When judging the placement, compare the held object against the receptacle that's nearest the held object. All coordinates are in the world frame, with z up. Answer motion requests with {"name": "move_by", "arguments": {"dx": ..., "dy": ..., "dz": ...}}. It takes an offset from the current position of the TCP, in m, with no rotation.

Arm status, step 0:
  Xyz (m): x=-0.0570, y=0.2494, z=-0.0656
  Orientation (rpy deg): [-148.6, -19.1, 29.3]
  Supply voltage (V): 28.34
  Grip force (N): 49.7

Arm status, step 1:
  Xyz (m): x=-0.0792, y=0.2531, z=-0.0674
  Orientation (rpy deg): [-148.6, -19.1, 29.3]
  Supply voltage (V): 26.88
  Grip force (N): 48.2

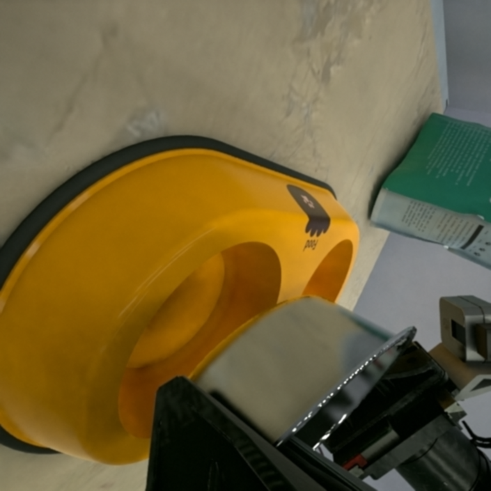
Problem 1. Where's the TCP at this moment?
x=-0.0792, y=0.2531, z=-0.0674
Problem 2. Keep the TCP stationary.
{"name": "move_by", "arguments": {"dx": 0.0000, "dy": 0.0000, "dz": 0.0000}}
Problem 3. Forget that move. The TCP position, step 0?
x=-0.0570, y=0.2494, z=-0.0656
